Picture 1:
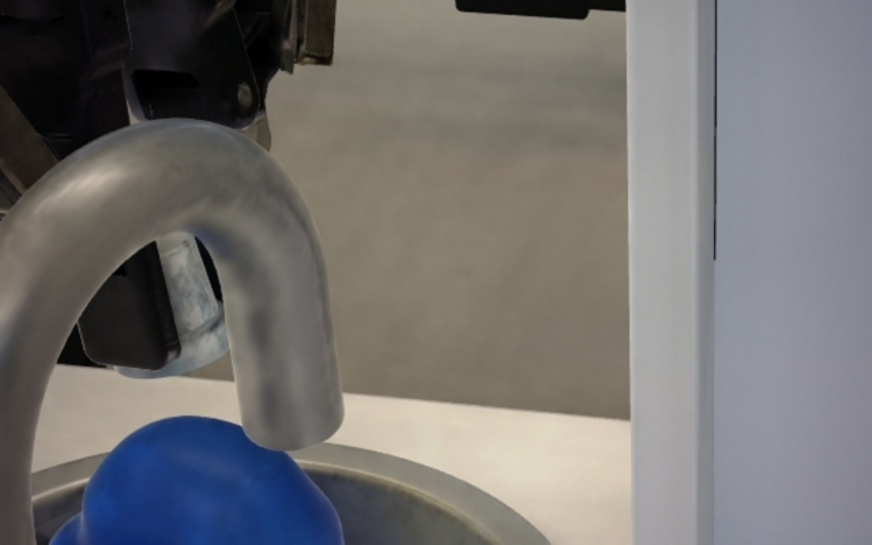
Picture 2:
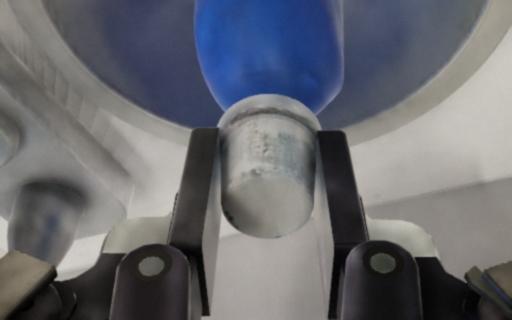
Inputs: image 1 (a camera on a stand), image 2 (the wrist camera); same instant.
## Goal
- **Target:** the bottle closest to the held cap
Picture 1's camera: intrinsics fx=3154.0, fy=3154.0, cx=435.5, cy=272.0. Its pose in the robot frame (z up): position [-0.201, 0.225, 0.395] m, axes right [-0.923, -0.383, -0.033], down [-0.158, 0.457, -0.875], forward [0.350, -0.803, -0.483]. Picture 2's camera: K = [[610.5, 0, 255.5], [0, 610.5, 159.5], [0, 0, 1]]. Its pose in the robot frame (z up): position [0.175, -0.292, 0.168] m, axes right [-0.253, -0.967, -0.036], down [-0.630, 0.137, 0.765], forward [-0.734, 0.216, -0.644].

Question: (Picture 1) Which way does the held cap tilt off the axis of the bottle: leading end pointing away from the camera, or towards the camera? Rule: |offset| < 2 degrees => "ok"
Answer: towards
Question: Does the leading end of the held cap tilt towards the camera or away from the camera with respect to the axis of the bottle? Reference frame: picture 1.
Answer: towards
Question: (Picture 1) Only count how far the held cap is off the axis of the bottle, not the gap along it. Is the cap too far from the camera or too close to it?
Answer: Too far from the camera, by 2.5 mm.
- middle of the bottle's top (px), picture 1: (188, 431)
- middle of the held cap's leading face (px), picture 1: (175, 353)
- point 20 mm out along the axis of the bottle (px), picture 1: (181, 347)
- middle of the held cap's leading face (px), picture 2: (268, 139)
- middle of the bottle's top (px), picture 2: (267, 96)
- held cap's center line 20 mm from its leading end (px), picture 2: (267, 193)
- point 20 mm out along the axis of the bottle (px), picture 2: (265, 155)
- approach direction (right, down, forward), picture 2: [0.04, -0.76, 0.64]
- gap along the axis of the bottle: 17.3 mm
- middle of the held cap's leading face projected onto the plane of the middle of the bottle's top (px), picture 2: (270, 88)
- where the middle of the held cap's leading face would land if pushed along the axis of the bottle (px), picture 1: (181, 425)
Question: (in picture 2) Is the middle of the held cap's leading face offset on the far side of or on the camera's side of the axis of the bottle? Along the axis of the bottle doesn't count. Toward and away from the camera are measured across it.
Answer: camera's side
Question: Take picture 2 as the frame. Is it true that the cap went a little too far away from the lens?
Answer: No
